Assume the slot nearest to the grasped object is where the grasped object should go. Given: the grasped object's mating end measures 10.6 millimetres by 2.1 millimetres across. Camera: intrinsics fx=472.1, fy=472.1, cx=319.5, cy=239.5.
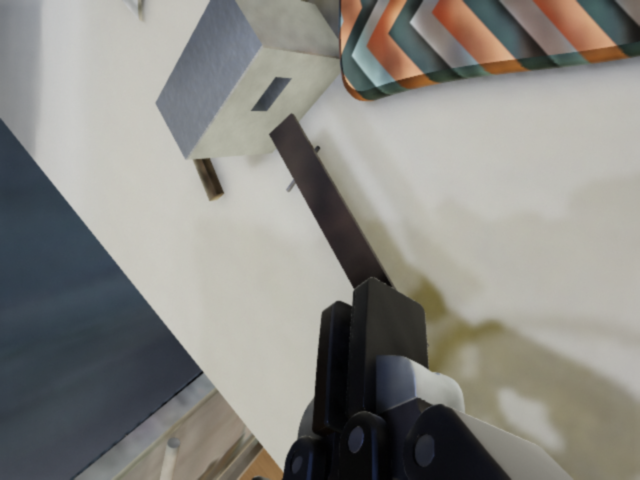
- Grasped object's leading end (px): (281, 123)
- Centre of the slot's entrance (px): (271, 94)
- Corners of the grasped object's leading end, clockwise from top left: (268, 132), (291, 113), (294, 114), (271, 134)
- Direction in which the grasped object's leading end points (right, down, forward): [-0.48, -0.85, 0.23]
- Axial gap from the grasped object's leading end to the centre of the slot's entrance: 11 mm
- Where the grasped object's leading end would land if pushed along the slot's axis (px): (266, 98)

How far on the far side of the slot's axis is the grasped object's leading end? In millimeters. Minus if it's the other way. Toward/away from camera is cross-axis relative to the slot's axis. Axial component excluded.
1

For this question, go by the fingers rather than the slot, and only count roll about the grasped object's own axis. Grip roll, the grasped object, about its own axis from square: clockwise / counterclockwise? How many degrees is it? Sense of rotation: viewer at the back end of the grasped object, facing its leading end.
Clockwise, 18°

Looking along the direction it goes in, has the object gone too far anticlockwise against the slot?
No

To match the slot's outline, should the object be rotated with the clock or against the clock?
against

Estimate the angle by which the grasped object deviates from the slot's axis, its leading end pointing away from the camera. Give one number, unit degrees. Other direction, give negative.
1
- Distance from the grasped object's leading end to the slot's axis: 2 mm
